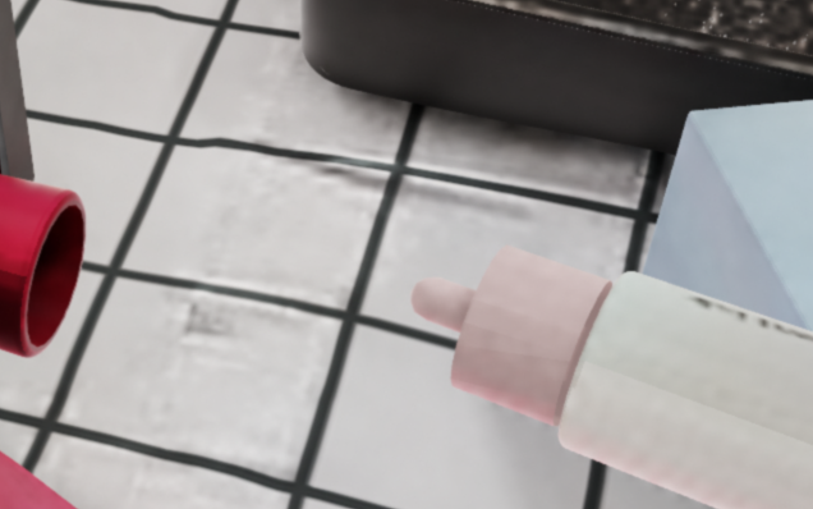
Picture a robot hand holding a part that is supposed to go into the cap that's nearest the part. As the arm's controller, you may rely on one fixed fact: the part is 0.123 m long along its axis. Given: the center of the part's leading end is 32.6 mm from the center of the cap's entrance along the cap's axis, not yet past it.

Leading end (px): (412, 290)
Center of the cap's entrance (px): (56, 275)
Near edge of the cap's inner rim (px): (33, 271)
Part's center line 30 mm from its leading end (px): (786, 428)
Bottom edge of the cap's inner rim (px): (37, 347)
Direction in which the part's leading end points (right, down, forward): [-0.83, -0.33, 0.44]
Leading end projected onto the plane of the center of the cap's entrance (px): (56, 198)
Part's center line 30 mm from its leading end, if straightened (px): (793, 389)

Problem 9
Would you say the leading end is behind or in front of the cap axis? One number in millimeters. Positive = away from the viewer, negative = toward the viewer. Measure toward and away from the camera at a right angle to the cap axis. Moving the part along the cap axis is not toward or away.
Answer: -6.2

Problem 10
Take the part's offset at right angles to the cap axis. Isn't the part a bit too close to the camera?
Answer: Yes

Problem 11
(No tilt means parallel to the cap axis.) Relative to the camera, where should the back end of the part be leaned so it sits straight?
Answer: Away from the camera
